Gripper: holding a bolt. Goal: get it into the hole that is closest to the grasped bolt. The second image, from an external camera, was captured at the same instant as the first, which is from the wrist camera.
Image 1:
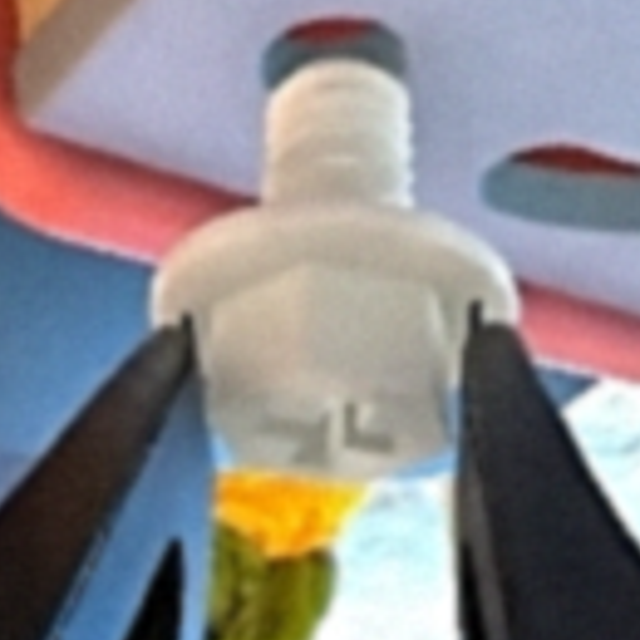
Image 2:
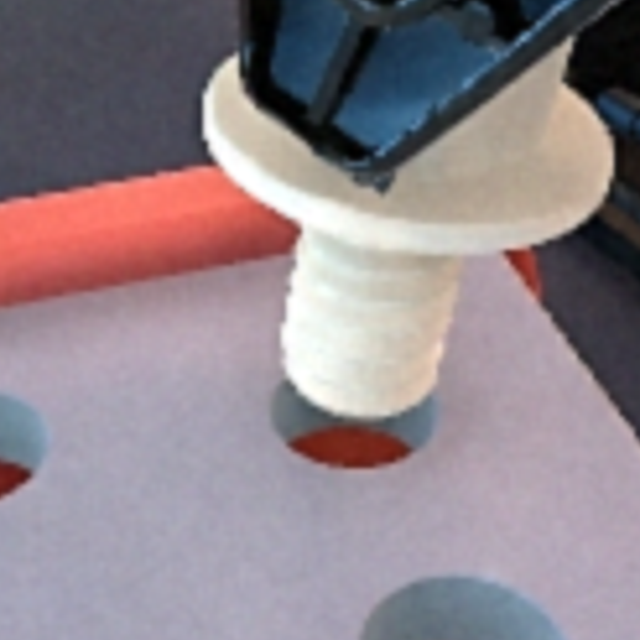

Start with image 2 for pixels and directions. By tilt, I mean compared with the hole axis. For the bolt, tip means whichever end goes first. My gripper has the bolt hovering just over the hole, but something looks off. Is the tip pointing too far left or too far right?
Too far left.

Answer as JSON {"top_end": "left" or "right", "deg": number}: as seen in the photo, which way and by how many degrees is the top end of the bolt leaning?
{"top_end": "right", "deg": 8}

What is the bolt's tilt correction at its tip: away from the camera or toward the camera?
The tip needs 3° away from the camera.

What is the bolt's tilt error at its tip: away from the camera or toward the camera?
The tip is off by 3° toward the camera.
